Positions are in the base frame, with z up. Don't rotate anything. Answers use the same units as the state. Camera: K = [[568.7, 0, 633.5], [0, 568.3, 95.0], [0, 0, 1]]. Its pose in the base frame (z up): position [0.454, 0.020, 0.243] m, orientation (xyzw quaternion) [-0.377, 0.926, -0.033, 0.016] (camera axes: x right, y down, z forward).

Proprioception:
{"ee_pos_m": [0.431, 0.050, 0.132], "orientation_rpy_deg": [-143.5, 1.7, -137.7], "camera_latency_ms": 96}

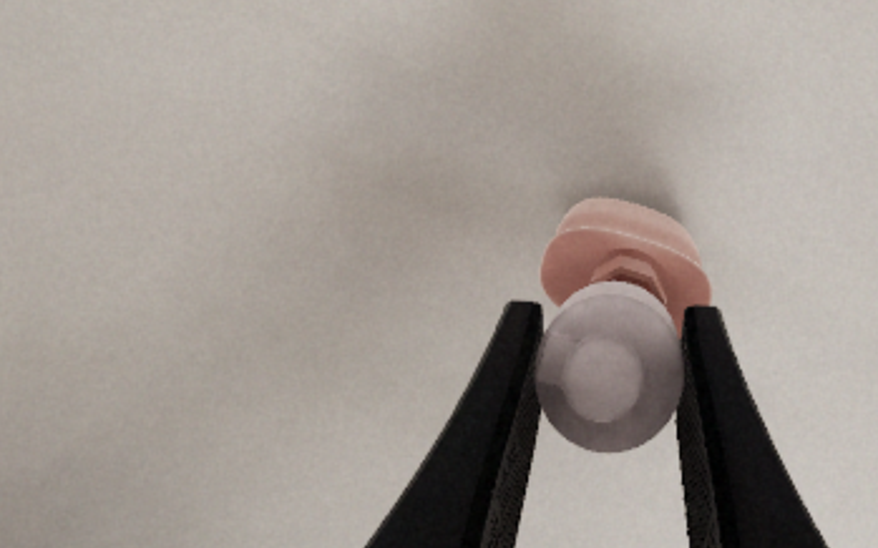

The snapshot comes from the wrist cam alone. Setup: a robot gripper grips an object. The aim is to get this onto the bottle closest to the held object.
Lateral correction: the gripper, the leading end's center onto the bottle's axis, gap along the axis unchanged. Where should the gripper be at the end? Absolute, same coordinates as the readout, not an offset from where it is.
[0.430, 0.049, 0.132]

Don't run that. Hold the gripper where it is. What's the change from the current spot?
[0.000, 0.000, 0.000]
